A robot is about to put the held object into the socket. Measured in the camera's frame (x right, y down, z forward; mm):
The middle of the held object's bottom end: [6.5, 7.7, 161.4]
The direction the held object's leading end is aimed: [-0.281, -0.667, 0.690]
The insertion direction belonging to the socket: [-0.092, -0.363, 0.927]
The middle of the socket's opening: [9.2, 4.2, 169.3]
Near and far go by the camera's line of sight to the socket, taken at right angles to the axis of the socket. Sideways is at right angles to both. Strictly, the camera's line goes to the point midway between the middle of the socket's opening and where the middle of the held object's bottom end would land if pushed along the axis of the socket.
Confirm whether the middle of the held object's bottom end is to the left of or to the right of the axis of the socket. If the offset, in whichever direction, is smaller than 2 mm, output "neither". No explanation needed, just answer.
left
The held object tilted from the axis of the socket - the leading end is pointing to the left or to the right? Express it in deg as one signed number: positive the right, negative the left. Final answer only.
-4
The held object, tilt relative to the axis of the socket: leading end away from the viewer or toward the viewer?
toward
